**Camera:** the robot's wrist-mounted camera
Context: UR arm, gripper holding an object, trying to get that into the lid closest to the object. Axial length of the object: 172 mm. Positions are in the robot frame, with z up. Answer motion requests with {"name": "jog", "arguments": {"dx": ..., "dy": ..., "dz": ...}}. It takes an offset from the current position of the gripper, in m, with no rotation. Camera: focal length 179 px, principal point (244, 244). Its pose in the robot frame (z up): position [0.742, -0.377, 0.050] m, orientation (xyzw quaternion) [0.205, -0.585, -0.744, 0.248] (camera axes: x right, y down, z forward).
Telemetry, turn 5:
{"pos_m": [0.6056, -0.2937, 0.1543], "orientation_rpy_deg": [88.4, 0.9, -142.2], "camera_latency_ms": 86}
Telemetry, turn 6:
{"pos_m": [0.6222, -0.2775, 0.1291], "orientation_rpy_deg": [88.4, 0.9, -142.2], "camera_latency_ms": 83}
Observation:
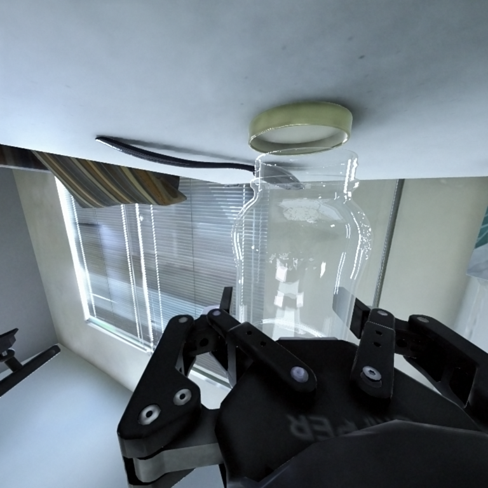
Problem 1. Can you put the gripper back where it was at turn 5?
{"name": "jog", "arguments": {"dx": -0.0166, "dy": -0.0162, "dz": 0.0252}}
